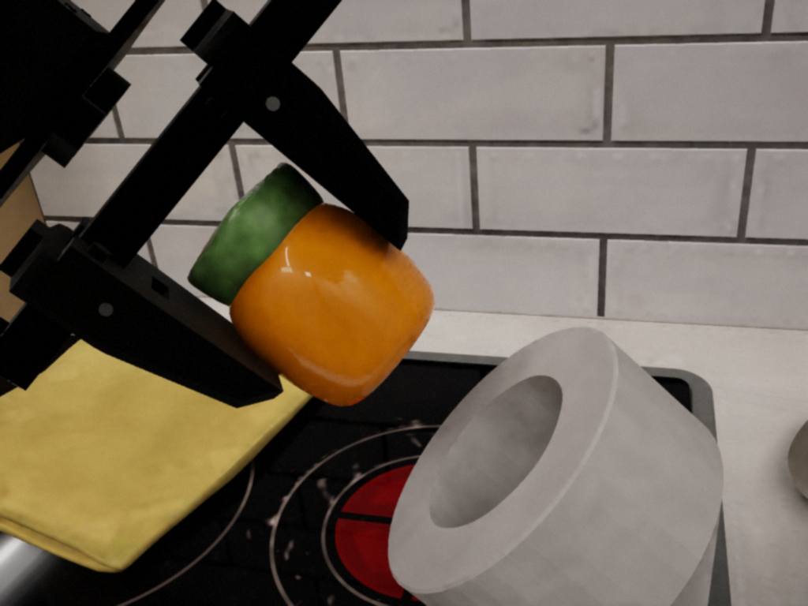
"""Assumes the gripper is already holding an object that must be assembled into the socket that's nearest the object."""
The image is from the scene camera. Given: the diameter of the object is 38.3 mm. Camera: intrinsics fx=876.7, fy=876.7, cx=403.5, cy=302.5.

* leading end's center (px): (394, 357)
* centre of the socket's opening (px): (493, 449)
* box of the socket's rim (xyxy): [429, 375, 562, 528]
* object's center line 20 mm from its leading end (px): (326, 298)
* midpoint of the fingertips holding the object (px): (331, 305)
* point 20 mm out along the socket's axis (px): (425, 393)
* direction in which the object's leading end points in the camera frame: [0.75, 0.65, 0.10]
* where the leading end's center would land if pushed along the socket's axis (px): (483, 432)
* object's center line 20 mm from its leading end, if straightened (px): (326, 300)
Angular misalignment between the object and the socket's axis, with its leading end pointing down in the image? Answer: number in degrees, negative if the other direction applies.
+1
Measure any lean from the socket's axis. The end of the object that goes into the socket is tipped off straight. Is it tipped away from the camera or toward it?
toward
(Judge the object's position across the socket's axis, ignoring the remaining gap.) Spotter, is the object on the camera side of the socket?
No
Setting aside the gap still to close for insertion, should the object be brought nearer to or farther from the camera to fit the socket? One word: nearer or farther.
nearer
